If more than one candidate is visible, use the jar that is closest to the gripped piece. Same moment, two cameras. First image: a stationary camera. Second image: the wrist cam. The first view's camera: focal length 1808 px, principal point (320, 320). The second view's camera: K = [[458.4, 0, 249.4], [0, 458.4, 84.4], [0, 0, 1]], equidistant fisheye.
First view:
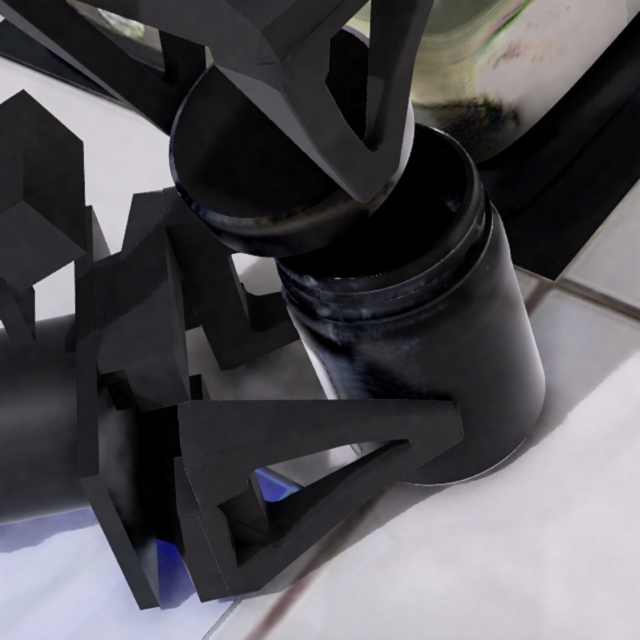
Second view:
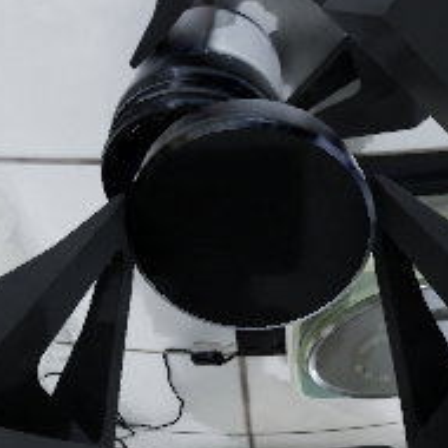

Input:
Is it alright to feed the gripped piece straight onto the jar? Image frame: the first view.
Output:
No. Swing the gripped piece's tail end 10° right and 7° away from the camera, pivoting on its leading end. Move the gripped piece 12 mm right and 13 mm towards the camera. Then push it straight on.
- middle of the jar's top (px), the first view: (368, 196)
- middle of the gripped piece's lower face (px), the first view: (302, 153)
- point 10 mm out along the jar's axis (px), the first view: (359, 170)
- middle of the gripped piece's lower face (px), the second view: (250, 209)
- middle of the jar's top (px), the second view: (191, 191)
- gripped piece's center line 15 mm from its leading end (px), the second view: (250, 237)
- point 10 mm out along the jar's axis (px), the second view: (187, 213)
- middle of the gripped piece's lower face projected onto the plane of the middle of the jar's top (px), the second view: (250, 185)
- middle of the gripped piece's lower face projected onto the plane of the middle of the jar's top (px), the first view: (313, 180)
